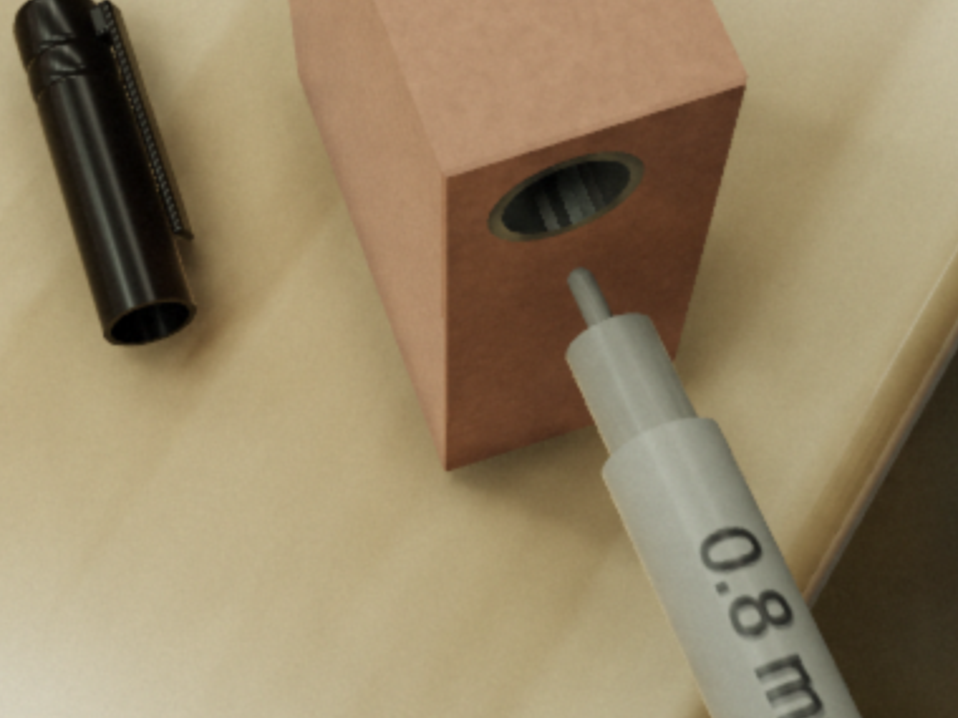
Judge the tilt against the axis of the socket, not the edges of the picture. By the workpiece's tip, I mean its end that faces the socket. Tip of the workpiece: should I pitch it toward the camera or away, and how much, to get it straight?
Toward, 5°
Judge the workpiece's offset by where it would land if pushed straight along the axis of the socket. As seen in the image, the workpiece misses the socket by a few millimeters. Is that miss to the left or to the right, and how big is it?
To the left, 1.7 mm
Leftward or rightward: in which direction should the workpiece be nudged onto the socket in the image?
Rightward
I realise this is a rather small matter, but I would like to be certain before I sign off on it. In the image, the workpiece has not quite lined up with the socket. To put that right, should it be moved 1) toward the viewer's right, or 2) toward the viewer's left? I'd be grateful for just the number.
1
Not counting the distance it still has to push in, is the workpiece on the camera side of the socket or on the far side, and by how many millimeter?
On the far side, 9.6 mm.
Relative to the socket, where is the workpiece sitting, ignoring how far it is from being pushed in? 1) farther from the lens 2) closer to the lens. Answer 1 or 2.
1
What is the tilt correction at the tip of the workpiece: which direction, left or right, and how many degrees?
Right, 2°
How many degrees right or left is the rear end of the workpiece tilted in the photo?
2° right.
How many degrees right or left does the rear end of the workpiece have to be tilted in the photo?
2° left.
